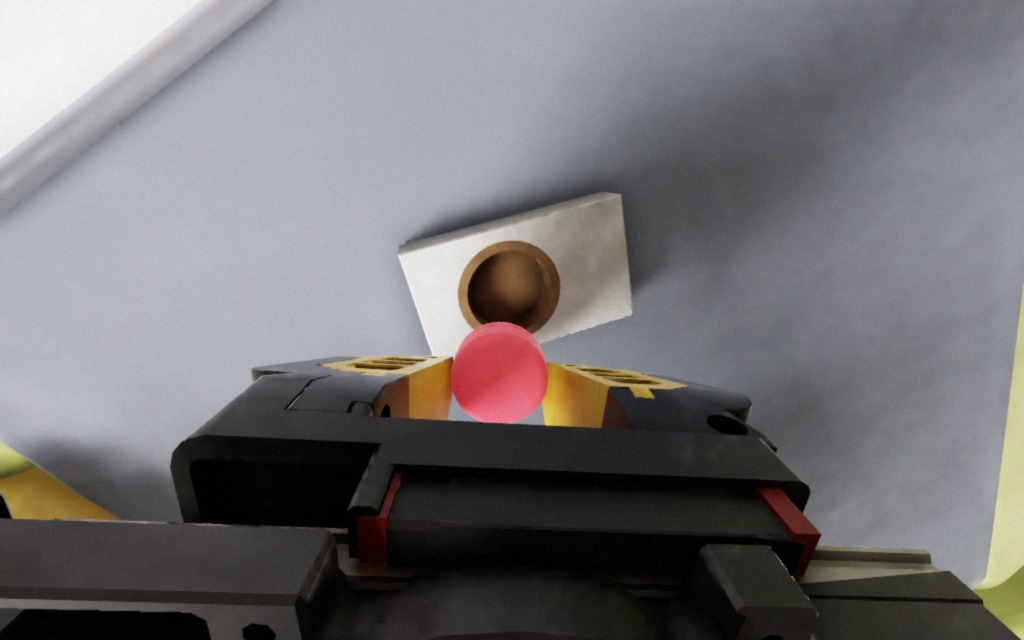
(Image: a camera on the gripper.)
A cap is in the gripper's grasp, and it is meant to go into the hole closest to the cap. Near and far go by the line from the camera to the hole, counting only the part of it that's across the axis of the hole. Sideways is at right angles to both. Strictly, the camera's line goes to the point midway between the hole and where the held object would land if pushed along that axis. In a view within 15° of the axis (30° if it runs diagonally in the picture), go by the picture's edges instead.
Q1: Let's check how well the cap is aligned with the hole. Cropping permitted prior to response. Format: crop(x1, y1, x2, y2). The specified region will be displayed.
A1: crop(290, 150, 600, 460)
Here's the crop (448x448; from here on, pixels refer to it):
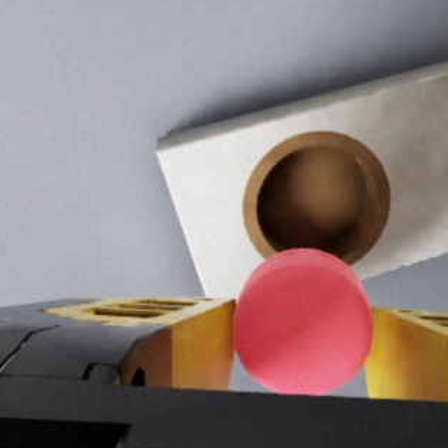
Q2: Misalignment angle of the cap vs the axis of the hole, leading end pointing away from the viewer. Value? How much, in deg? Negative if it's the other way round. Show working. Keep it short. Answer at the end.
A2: Leading end at (303, 309)
10 mm back along its center line: (303, 324)
If it were straight, that would be at (311, 329)
The difference has a component of 7.7 px toward the viewer
At about 3.78 px/mm, that's 7.7 / 3.78 = 2.0 mm
Its rear end leans asin(2.0 / 10) = 12° that way, so its leading end points away from the viewer
Final answer: 12
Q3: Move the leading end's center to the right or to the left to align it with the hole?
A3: right
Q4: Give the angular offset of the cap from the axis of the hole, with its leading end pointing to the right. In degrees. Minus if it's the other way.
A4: 7
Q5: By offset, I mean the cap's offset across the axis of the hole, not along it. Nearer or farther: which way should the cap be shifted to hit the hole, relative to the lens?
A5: Nearer
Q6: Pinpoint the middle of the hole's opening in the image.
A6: (318, 206)
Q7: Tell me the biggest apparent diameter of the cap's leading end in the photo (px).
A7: 128 px
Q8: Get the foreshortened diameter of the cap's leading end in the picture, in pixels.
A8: 120 px
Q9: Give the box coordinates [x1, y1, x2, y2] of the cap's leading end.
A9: [239, 247, 366, 368]
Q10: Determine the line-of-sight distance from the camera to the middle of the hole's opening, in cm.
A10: 15.1 cm
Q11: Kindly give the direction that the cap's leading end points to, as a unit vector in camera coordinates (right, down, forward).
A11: [-0.03, -0.24, 0.97]
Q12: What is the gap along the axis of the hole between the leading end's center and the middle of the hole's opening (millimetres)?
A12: 16.0 mm
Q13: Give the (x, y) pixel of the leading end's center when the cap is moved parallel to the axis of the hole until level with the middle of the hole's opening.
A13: (291, 282)
